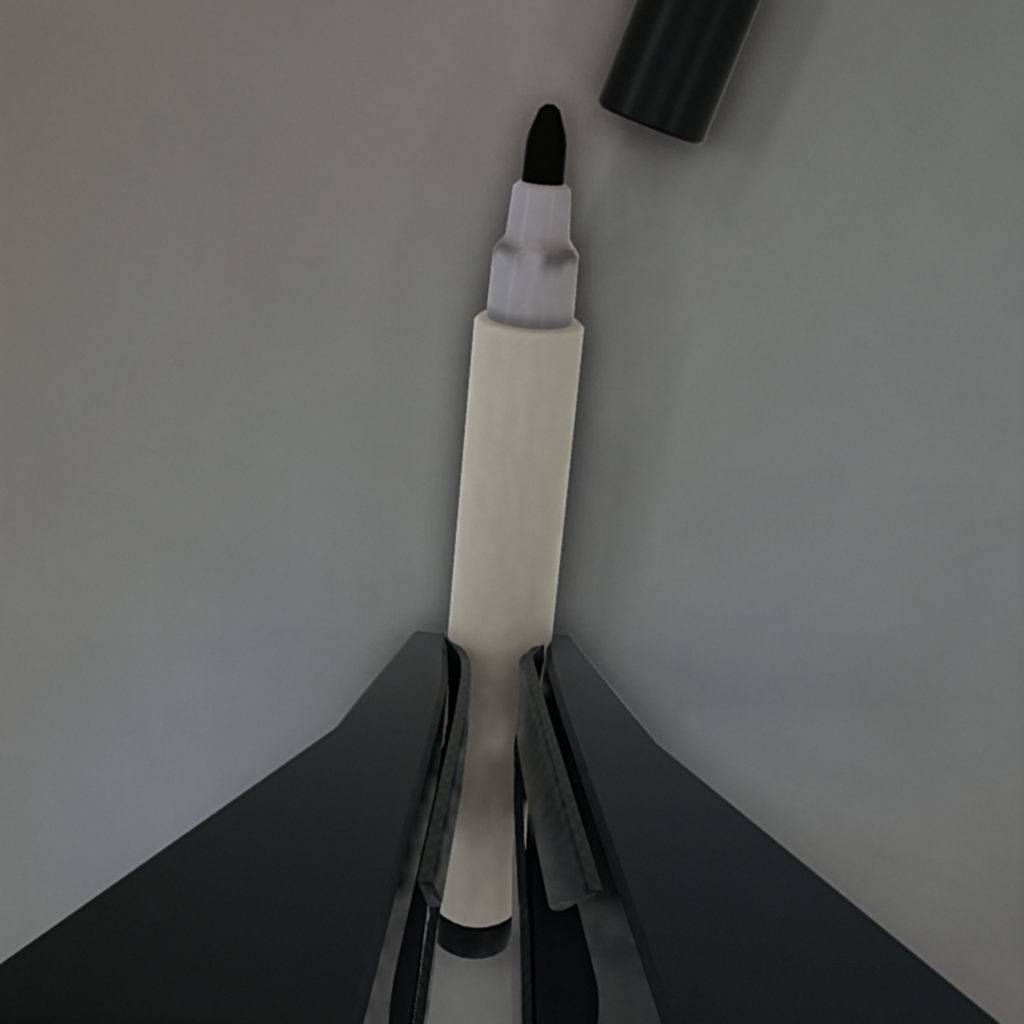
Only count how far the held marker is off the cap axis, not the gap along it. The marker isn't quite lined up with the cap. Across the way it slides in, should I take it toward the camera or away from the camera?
away
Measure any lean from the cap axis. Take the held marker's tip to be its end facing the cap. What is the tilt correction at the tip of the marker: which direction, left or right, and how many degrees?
Right, 15.0°
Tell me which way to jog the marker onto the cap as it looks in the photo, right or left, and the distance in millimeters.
Right, 9 millimeters
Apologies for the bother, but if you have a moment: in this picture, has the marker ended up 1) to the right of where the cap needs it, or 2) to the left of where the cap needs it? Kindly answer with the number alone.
2
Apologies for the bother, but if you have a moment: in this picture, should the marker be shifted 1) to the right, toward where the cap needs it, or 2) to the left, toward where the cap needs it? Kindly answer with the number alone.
1
